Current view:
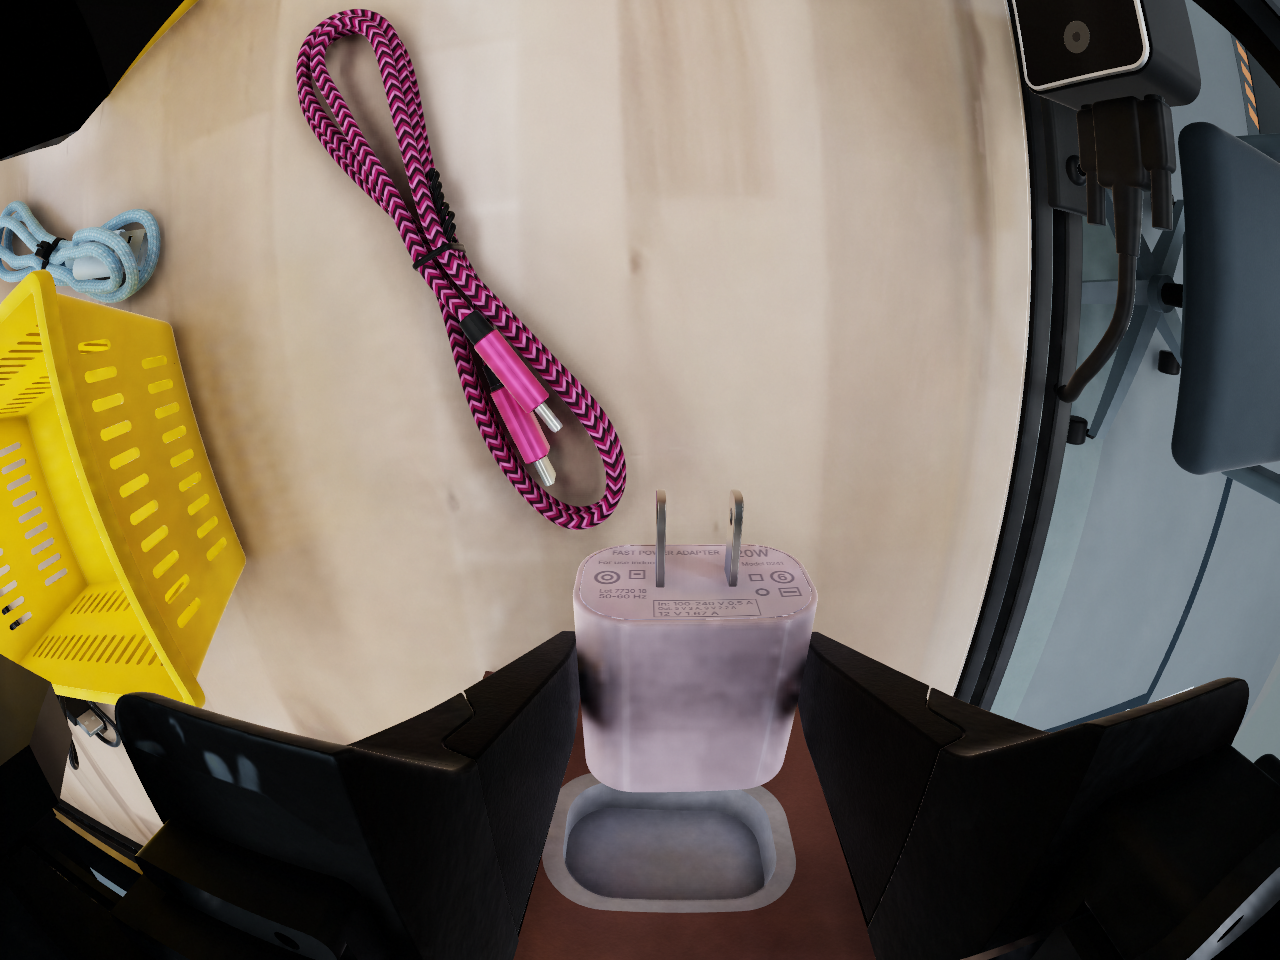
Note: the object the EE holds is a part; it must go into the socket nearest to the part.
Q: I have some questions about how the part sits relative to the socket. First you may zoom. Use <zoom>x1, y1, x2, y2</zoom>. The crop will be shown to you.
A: <zoom>350, 380, 920, 950</zoom>
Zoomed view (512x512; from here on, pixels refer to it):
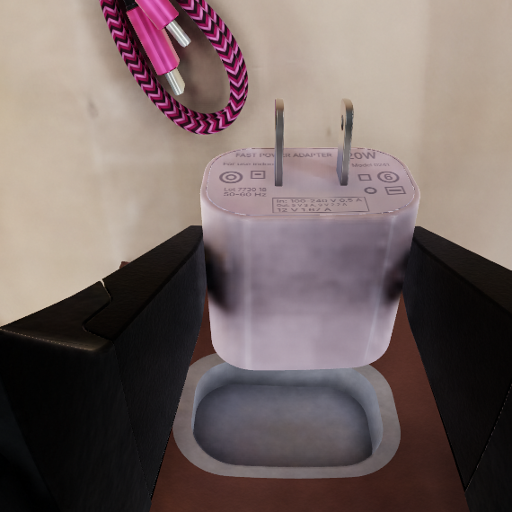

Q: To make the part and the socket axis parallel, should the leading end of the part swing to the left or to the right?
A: Left

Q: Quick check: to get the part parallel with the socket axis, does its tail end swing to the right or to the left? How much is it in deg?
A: Right, 5°

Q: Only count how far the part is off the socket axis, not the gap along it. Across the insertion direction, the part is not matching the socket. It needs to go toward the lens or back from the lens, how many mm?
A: Toward the lens, 12.0 mm.

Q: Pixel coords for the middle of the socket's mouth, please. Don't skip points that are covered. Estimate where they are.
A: [288, 411]

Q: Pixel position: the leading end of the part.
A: [300, 327]

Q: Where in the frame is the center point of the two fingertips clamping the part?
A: [305, 256]

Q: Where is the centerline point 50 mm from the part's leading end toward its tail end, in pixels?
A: [311, 146]

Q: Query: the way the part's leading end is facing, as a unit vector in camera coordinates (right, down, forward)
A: [0.00, 0.94, 0.34]

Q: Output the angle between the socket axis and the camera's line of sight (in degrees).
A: 34°

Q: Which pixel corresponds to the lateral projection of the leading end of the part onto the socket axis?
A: [299, 364]

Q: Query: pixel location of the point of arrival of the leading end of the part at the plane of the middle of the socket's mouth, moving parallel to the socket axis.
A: [290, 376]

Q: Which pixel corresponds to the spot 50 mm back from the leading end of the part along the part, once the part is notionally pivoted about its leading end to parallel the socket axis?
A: [332, 147]

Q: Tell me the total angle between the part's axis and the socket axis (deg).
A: 5°
